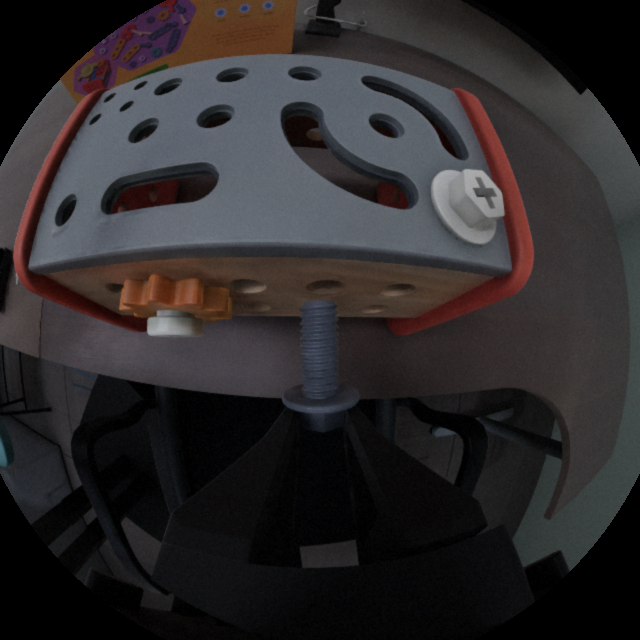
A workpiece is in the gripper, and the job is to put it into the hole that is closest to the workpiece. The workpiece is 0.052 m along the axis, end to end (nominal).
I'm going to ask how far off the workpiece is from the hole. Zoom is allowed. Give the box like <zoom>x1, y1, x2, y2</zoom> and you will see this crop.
<zoom>180, 230, 400, 450</zoom>
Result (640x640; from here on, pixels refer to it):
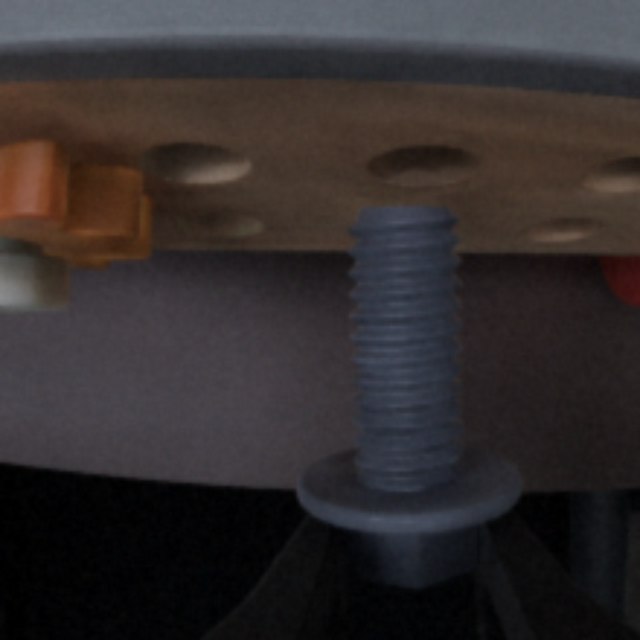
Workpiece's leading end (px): [406, 207]
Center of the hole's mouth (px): [423, 166]
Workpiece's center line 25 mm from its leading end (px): [410, 384]
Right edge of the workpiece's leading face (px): [458, 206]
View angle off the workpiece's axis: 87 degrees
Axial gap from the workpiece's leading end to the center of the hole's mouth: 8.4 mm
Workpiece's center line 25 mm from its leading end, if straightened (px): [411, 387]
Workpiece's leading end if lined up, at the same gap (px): [425, 219]
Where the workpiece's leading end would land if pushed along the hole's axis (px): [405, 151]
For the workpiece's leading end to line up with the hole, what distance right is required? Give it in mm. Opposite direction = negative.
2.6
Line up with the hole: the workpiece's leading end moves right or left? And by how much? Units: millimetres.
2.6 mm right
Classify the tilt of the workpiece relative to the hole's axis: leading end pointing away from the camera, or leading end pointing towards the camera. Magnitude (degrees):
15 degrees towards
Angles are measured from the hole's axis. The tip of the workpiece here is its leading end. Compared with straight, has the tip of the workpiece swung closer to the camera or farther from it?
closer
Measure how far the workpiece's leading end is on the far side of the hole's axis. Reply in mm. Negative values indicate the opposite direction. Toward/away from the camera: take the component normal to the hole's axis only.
-6.3
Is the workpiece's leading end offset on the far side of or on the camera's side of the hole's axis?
Camera's side
